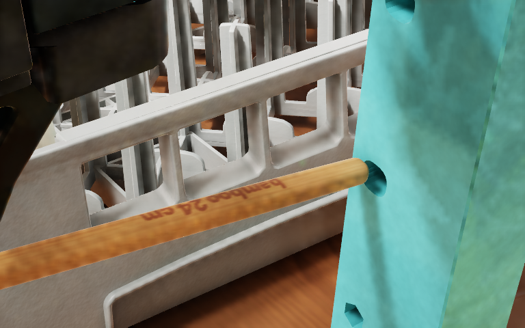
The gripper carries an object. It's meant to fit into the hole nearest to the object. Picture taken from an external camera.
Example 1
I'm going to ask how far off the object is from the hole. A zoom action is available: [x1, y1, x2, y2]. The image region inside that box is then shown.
[260, 110, 410, 260]
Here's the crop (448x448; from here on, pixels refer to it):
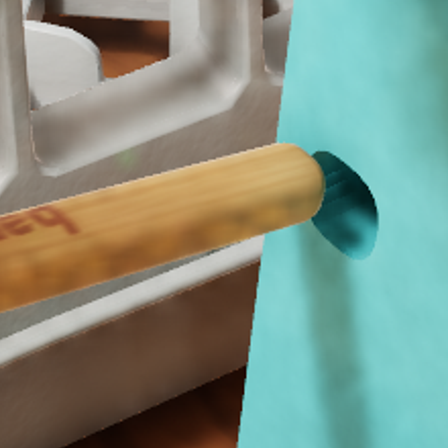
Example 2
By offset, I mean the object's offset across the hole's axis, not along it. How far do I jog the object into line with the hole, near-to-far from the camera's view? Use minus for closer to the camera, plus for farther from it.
-2.1 mm
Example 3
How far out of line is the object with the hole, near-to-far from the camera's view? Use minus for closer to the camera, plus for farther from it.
+2.1 mm
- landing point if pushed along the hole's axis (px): (312, 174)
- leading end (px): (303, 179)
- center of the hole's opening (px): (340, 205)
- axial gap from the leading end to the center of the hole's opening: 1.1 mm
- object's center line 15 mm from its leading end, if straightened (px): (176, 234)
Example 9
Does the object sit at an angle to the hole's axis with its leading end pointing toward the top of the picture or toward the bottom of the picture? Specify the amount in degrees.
6° down
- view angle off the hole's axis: 55°
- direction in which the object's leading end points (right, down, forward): [0.79, -0.20, 0.58]
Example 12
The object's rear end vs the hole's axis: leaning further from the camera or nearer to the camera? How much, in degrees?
7° nearer
